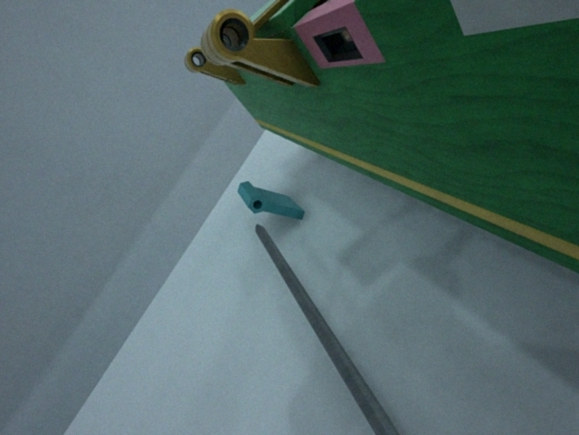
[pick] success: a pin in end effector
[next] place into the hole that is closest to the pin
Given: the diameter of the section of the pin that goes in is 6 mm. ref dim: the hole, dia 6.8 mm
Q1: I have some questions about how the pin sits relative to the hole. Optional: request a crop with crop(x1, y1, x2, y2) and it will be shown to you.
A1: crop(180, 160, 280, 260)
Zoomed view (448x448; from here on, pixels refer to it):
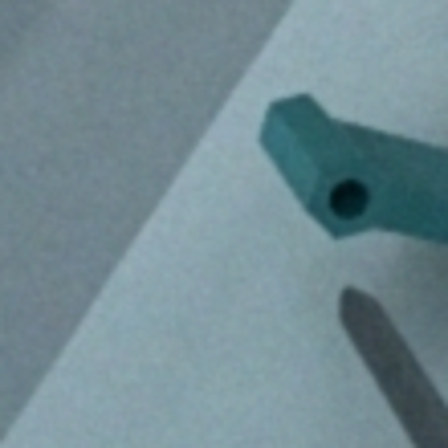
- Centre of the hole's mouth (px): (349, 199)
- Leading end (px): (347, 293)
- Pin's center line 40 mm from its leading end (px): (436, 435)
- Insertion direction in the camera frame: [-0.32, -0.35, 0.88]
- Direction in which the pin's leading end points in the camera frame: [-0.34, -0.39, 0.85]
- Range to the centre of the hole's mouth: 24.5 cm
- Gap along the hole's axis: 34 mm
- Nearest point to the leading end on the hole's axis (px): (407, 276)
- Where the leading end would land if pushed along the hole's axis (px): (296, 214)
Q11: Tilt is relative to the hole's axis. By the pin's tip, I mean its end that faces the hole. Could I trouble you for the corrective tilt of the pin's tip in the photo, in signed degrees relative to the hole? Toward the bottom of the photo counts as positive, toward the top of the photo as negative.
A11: +3°
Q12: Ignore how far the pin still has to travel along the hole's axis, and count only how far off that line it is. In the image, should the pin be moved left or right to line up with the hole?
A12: Right
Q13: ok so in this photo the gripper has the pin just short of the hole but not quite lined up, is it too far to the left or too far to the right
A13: too far to the left
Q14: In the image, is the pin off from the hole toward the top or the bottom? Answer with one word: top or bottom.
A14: bottom
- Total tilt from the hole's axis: 3°
